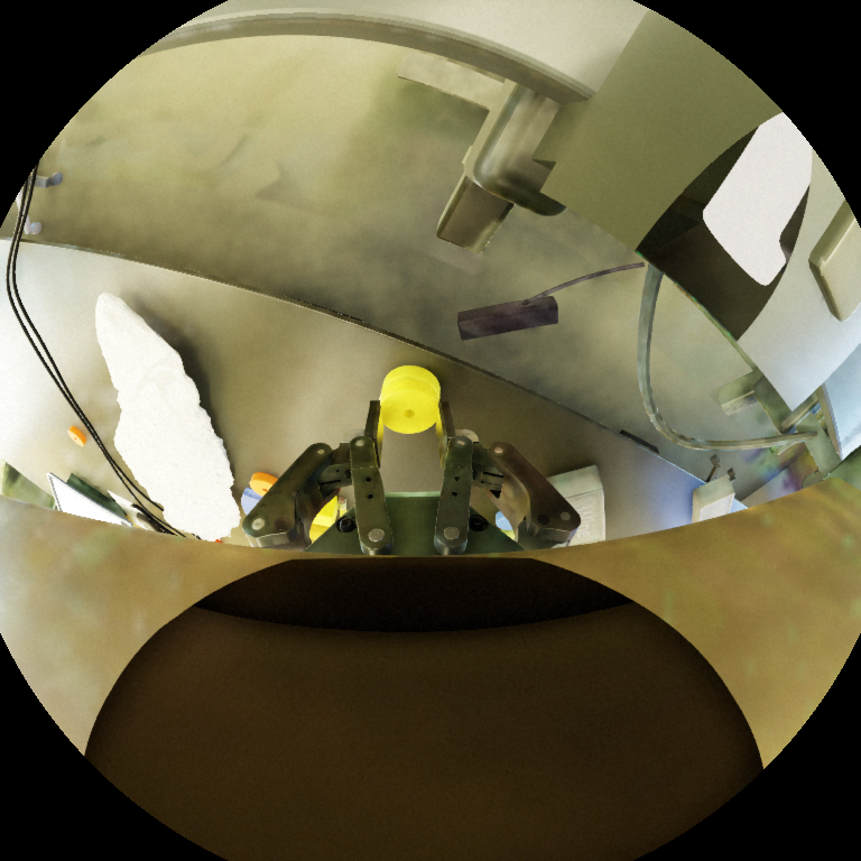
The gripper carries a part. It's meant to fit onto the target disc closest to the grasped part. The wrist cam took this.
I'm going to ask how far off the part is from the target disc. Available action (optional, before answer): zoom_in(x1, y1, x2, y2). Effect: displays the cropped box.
zoom_in(350, 330, 480, 460)
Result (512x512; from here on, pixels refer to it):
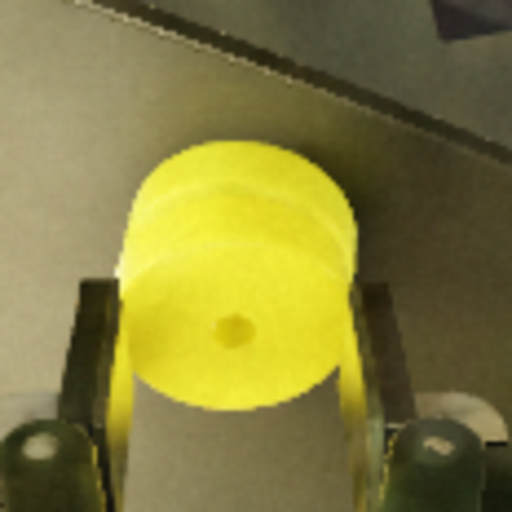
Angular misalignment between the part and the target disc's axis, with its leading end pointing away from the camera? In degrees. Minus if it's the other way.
2
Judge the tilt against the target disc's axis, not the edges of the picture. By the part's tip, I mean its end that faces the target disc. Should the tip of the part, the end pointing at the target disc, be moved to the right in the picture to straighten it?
Yes
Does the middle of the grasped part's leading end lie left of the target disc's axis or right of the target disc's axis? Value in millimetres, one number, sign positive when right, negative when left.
0
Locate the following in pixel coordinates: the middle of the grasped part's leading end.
(232, 282)
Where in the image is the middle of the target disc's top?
(237, 272)
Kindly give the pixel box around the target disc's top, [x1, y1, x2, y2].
[123, 183, 351, 351]
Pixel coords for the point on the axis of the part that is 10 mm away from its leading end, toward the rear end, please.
(234, 327)
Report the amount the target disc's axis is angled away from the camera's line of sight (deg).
44
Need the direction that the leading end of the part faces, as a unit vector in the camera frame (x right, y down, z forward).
[-0.07, -0.74, 0.67]
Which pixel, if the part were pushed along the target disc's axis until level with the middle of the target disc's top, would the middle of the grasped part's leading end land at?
(234, 271)
